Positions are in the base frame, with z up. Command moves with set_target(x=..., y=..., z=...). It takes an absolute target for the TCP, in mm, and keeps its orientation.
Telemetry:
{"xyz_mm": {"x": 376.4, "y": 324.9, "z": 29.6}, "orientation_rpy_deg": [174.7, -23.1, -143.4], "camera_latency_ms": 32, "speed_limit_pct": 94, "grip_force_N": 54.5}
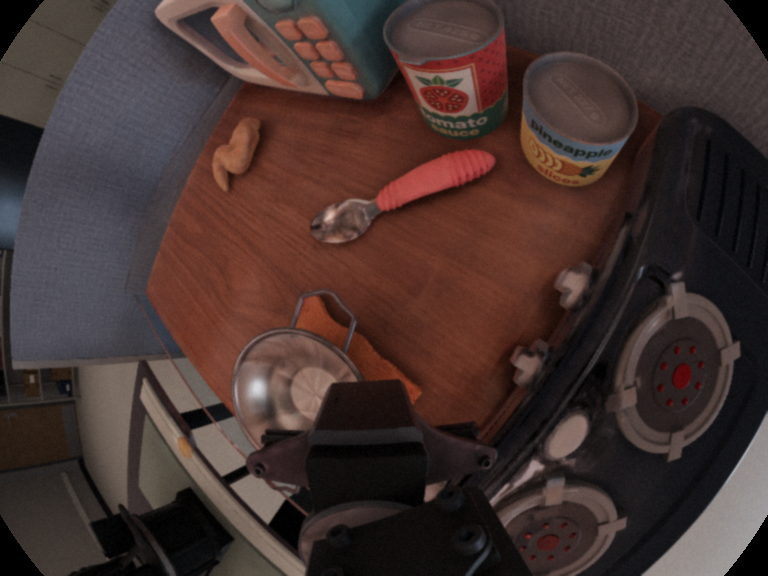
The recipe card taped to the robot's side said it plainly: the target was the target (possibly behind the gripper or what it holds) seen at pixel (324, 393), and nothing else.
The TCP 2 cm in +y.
set_target(x=376.4, y=344.9, z=29.6)

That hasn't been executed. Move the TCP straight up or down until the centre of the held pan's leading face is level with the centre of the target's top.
set_target(x=376.4, y=324.9, z=20.4)
